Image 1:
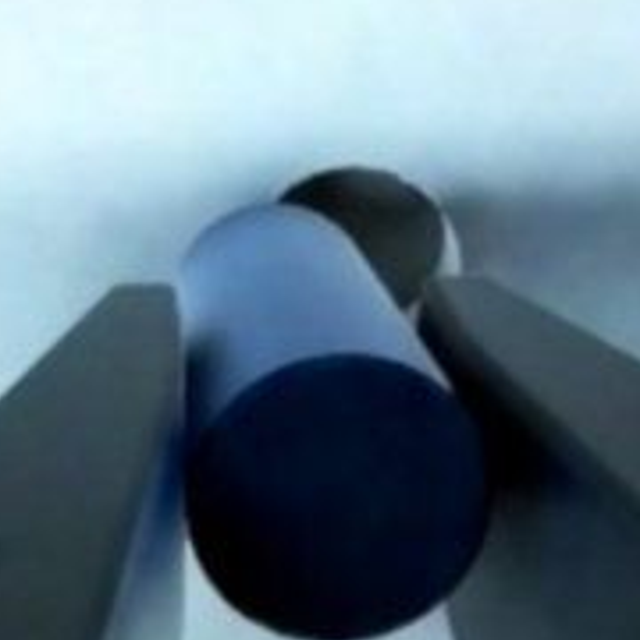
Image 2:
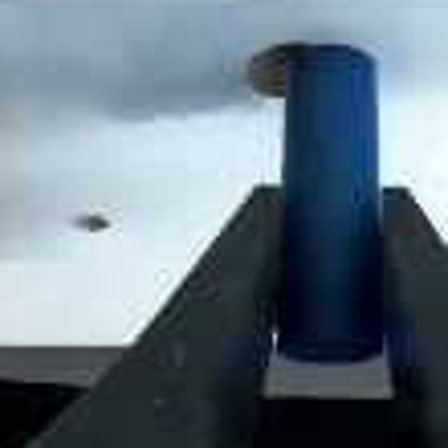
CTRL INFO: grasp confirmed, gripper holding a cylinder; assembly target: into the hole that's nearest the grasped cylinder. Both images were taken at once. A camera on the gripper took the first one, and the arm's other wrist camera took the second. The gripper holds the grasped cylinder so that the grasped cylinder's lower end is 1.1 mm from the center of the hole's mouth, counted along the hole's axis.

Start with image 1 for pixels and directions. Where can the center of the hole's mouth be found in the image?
(353, 273)

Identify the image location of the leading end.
(271, 301)

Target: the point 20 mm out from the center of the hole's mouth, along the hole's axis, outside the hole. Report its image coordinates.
(363, 342)

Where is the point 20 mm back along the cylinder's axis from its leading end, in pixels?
(293, 364)

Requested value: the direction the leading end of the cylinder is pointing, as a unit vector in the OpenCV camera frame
[0.03, -0.12, 0.99]

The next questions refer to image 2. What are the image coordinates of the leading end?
(330, 68)

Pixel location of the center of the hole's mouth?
(293, 72)

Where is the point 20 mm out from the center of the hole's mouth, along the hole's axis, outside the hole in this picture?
(300, 175)

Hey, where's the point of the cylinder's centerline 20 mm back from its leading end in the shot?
(330, 174)

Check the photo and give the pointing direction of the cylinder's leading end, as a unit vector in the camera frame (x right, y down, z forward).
[0.03, -0.83, 0.56]

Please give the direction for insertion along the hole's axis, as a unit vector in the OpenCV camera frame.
[-0.06, -0.80, 0.59]

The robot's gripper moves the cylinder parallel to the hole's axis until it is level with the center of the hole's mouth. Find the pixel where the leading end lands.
(330, 62)

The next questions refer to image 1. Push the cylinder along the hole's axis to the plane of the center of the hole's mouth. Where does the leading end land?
(271, 297)

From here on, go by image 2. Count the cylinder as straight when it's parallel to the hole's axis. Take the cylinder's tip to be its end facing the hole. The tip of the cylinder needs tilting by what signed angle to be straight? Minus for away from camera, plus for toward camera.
-2°

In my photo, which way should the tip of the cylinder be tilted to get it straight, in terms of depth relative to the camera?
Away from the camera

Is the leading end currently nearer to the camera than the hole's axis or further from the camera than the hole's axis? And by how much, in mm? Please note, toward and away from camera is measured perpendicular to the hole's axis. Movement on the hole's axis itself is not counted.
Nearer, 1.8 mm

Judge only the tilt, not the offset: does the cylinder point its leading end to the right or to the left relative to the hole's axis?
Right

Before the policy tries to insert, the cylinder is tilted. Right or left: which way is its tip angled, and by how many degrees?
Right, 5 degrees
